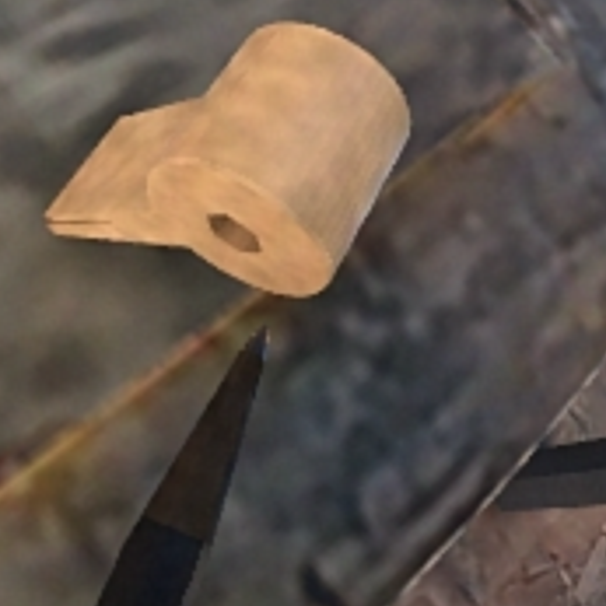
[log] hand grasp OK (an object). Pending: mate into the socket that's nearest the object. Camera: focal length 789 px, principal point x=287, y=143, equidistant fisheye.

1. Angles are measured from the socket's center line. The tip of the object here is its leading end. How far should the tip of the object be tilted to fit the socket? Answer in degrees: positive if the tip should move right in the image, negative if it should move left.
+7°
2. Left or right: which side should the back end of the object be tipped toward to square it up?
Left
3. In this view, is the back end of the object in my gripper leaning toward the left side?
No
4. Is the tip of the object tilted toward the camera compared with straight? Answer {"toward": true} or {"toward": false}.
{"toward": true}
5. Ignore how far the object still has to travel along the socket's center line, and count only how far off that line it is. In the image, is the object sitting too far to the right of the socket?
Yes
